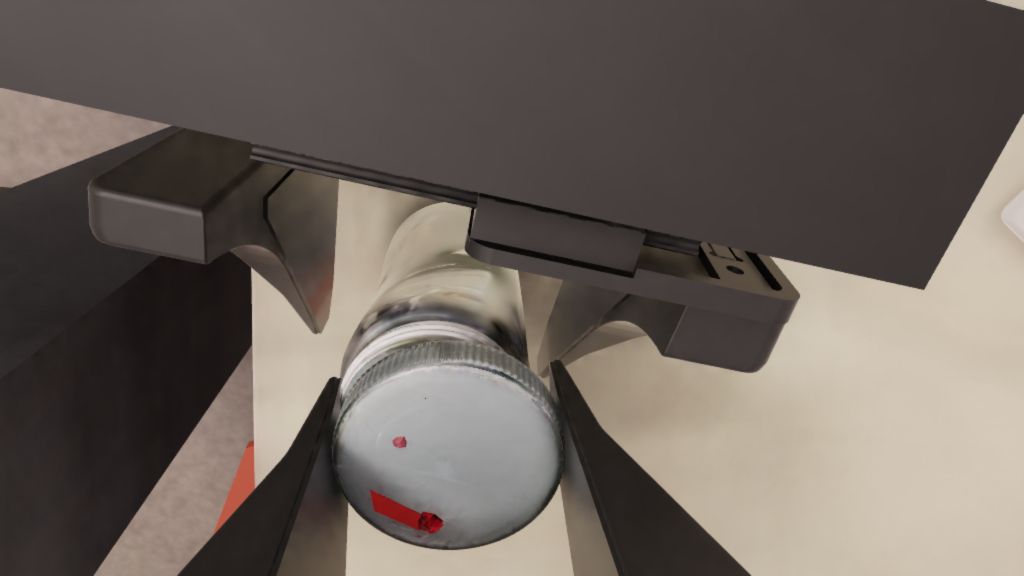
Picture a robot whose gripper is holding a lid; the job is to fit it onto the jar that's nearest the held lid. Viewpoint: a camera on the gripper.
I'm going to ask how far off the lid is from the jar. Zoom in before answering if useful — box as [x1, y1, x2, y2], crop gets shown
[260, 216, 620, 576]
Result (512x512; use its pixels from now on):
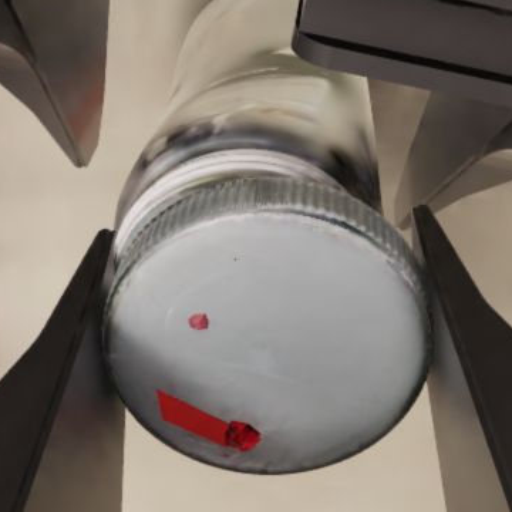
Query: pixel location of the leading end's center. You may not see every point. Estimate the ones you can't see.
(272, 313)
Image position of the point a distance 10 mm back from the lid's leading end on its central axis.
(268, 351)
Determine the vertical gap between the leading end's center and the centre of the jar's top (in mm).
3.8
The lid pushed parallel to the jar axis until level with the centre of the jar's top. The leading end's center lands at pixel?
(273, 300)
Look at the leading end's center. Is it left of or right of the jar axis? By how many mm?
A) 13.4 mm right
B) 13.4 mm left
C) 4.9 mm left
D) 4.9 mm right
D
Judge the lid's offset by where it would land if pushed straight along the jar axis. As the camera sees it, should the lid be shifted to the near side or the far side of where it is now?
the near side
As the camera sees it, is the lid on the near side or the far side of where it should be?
the far side
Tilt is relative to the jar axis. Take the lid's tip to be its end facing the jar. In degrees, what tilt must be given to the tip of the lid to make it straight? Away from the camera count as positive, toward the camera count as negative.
+2°
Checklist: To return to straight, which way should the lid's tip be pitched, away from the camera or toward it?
The tip should be pitched 2° away from the camera.
